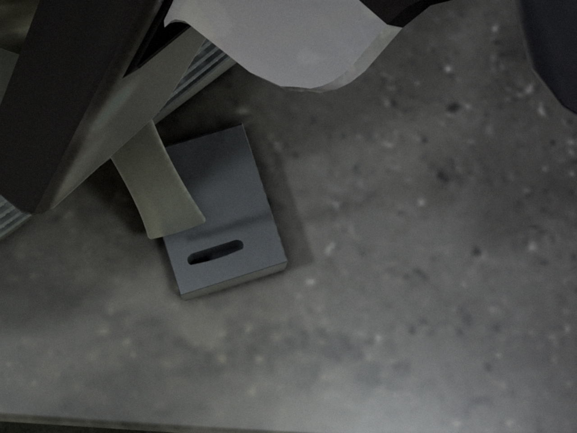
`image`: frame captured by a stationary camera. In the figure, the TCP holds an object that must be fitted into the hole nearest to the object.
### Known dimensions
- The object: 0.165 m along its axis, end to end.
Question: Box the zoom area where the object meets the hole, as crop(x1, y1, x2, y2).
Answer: crop(80, 160, 270, 350)
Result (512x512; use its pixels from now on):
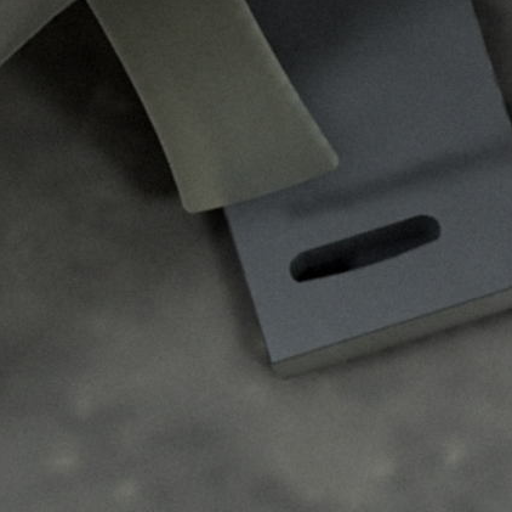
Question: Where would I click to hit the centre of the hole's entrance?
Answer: (365,249)
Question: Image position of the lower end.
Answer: (262,184)
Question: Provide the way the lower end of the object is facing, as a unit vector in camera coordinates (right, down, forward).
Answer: [-0.05, 0.16, 0.99]
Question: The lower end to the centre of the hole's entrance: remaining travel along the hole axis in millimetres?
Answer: Unclear from nearly end-on: probably 13 to 36 mm. A look from the side would settle it.
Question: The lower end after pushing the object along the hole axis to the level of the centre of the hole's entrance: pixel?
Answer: (275,212)
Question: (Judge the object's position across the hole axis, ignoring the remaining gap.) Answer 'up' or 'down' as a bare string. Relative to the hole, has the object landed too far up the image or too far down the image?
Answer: up
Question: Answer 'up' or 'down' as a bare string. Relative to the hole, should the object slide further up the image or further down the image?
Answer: down
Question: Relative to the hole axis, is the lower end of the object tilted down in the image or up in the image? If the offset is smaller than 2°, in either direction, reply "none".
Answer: none
